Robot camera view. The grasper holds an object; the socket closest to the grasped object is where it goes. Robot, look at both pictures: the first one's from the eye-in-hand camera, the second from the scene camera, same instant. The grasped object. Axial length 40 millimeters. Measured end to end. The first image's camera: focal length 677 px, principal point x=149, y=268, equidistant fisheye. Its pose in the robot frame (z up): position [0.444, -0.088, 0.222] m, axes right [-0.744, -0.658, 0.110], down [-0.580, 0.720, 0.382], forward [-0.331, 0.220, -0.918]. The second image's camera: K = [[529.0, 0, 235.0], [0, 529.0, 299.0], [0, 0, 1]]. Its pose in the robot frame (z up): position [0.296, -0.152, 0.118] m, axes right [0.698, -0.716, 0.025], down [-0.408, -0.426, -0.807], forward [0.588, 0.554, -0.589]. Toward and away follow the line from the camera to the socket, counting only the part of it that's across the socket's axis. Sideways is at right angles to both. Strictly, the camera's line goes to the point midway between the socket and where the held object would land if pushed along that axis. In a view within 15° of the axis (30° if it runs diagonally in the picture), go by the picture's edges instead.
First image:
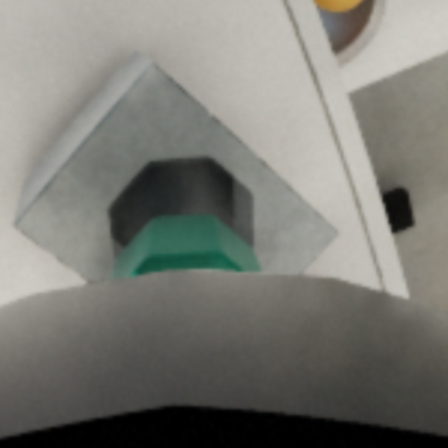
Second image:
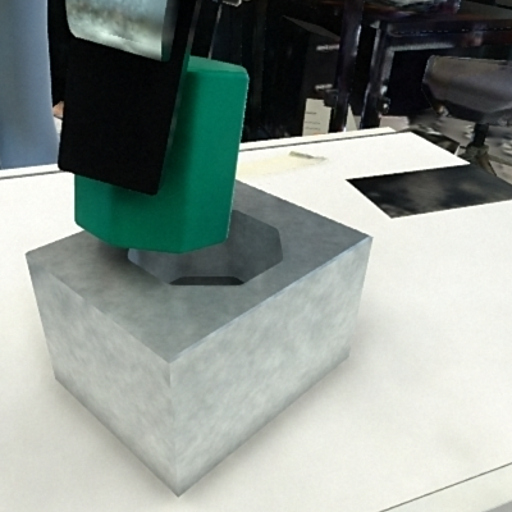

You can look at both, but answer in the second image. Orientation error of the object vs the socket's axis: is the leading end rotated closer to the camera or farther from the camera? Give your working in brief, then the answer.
If it were straight, the object would be seen about 62° from end-on
It's seen about 69° from end-on
Its tail end leans 69 - 62 = 7° farther from the camera, so its leading end points closer to the camera
Final answer: closer
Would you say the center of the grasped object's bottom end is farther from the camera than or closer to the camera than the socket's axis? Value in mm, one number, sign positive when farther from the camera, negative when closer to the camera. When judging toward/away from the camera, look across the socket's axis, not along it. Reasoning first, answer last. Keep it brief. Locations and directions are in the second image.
The second image: leading end at x=153, y=223, socket at x=205, y=243
The first image: leading end at x=186, y=282, socket at x=183, y=229
Let g be the gap along the axis, d the offset away from the second image's camera, and s the offset to the right in the second image
s ≈ -13.6 mm
In the second image it looks 5.1 mm out along the axis: 0.87 g + 0.5 d + 0.03 s = 5.1
In the first image it looks -5.6 mm across the axis (right is positive): -0.96 d + 0.28 s = -5.6
Solving: g = 5.3 mm, d = 1.9 mm
Final answer: 1.9
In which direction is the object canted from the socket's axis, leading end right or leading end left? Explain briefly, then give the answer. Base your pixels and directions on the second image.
Leading end at x=153, y=223
10 mm back along its center line: x=156, y=187
If it were straight, that would be at x=151, y=188
The difference has a component of 4.9 px right
At about 3.96 px/mm, that's 4.9 / 3.96 = 1.2 mm
Its tail end leans asin(1.2 / 10) = 7° that way, so its leading end points left
Final answer: left
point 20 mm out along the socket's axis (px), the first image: x=195, y=255
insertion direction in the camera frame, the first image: [-0.11, -0.38, 0.92]
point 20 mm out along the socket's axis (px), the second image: x=205, y=173
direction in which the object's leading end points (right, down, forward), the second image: [-0.13, 0.88, 0.47]
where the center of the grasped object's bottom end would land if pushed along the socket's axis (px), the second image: x=155, y=241
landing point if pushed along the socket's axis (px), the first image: x=183, y=274
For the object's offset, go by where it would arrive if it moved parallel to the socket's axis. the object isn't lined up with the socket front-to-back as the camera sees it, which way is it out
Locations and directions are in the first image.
back, away from the camera
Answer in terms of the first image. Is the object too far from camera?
Yes
